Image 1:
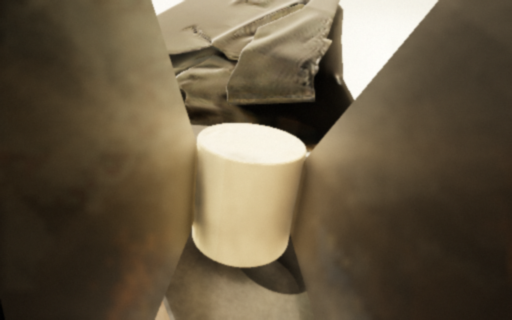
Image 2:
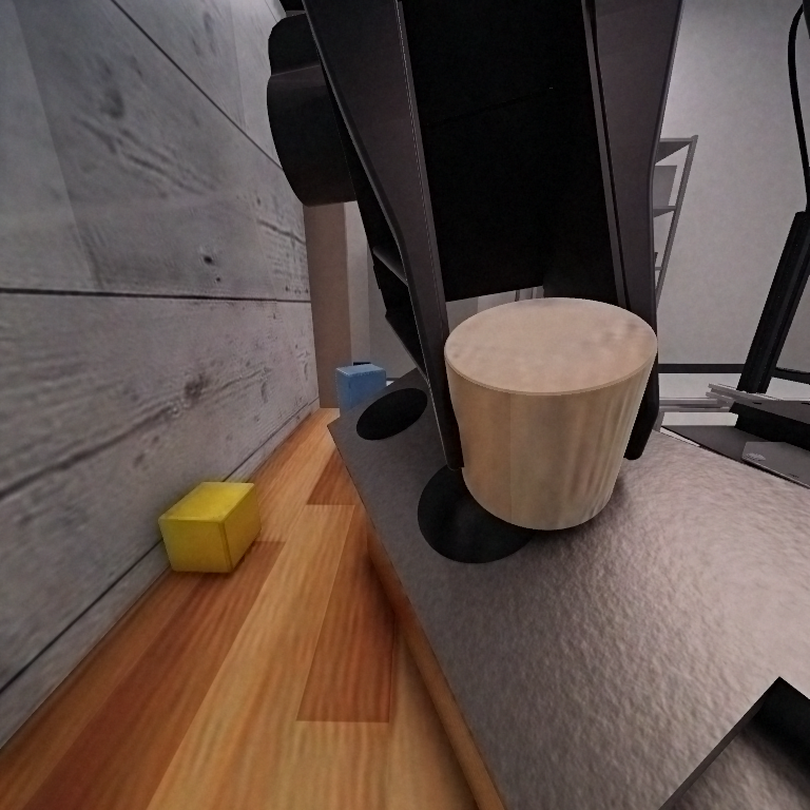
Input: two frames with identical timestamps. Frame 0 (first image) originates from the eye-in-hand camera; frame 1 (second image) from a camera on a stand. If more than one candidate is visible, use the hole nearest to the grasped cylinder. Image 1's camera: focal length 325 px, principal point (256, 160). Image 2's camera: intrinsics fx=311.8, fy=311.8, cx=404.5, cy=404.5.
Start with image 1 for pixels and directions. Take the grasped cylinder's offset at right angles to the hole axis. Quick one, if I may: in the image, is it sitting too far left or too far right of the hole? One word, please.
left
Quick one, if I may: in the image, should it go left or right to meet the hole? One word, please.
right
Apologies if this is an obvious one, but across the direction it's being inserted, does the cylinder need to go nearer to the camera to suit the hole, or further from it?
further
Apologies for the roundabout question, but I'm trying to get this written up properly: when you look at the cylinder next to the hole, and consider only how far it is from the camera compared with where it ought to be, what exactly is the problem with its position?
It's too close to the camera
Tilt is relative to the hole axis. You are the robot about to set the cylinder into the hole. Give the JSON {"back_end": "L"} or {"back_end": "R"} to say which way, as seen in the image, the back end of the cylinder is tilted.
{"back_end": "L"}
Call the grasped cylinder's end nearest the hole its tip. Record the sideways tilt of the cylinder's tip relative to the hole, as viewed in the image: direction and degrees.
Right, 13°
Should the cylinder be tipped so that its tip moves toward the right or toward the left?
Its tip should move toward the left.
